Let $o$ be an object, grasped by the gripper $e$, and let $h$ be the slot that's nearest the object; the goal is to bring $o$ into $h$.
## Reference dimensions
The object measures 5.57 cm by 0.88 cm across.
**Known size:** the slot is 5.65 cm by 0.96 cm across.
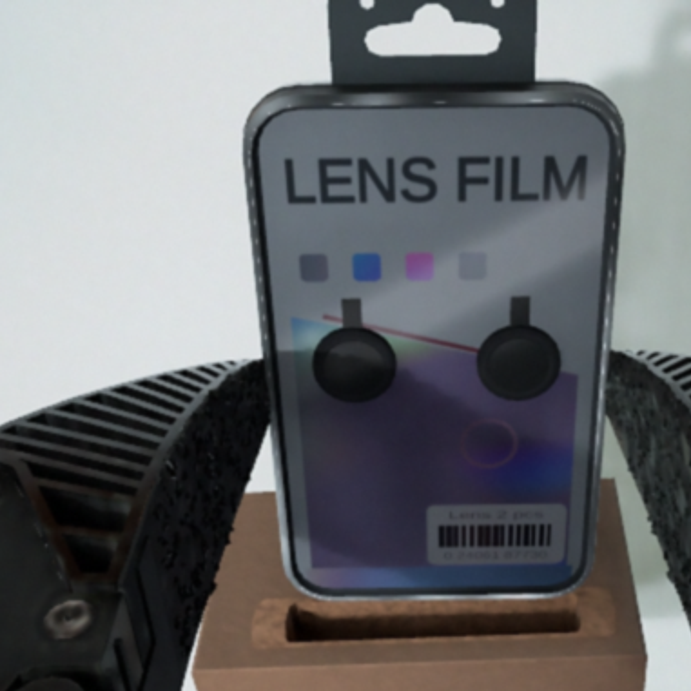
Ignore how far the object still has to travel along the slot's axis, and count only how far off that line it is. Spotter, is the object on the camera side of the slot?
Yes
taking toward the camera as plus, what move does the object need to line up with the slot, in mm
-2.8 mm
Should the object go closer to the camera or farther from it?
Farther
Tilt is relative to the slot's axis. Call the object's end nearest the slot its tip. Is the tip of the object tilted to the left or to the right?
The tip is tilted to the left.
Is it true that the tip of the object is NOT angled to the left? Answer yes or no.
no
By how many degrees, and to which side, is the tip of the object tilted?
3° to the left
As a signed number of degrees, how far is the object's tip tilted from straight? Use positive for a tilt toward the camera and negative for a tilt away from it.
+8°
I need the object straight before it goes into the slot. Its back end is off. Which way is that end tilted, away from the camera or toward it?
Away from the camera.
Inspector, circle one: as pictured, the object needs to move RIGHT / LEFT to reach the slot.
Left
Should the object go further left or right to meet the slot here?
left
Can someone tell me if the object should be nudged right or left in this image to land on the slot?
It should be nudged left.
